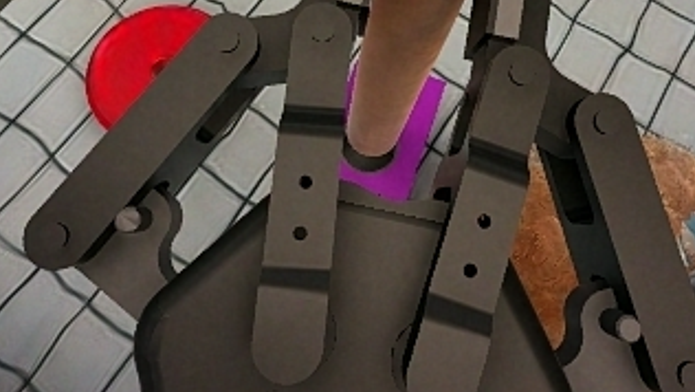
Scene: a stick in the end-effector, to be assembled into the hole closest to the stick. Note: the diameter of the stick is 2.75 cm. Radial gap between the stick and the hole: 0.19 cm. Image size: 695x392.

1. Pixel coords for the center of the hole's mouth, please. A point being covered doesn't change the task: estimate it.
x=368, y=144
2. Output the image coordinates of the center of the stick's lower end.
x=372, y=131
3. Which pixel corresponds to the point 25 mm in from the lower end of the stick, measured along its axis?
x=377, y=116
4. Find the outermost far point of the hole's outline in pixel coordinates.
x=375, y=119
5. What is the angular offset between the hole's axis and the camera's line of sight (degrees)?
17
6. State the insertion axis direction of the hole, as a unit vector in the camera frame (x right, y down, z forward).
[-0.06, 0.37, 0.93]
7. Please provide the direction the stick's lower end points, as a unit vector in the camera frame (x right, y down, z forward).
[-0.07, 0.36, 0.93]
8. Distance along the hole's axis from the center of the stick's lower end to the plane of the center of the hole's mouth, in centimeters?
Hard to tell from this far: about 0.50 to 3.90 cm. A closer look would help.
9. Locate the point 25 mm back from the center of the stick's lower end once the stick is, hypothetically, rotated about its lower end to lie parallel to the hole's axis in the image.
x=376, y=116
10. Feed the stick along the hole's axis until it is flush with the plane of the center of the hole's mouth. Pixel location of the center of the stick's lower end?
x=368, y=143
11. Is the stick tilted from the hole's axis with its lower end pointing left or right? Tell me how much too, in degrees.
1° left
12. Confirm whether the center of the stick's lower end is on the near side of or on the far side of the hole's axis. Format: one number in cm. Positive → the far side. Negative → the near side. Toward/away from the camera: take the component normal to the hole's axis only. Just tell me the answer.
0.04
